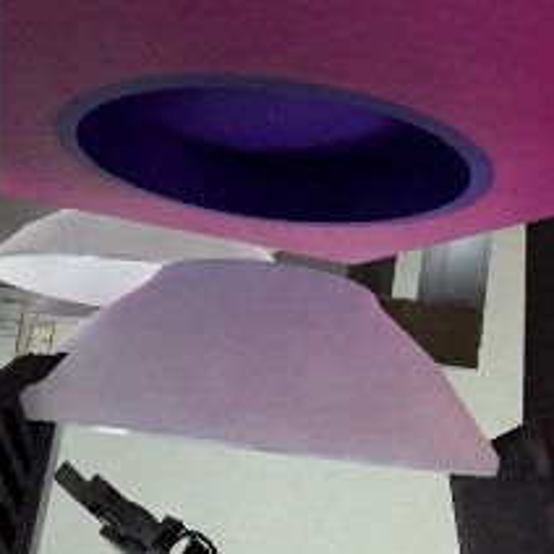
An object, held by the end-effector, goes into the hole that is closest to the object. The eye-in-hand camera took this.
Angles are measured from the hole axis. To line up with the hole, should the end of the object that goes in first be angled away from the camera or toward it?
toward

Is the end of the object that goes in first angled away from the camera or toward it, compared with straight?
away

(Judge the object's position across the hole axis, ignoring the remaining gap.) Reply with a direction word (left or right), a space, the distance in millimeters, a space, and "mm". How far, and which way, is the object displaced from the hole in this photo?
right 1.3 mm

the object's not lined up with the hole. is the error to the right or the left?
to the right

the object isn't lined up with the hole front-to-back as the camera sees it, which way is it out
back, away from the camera
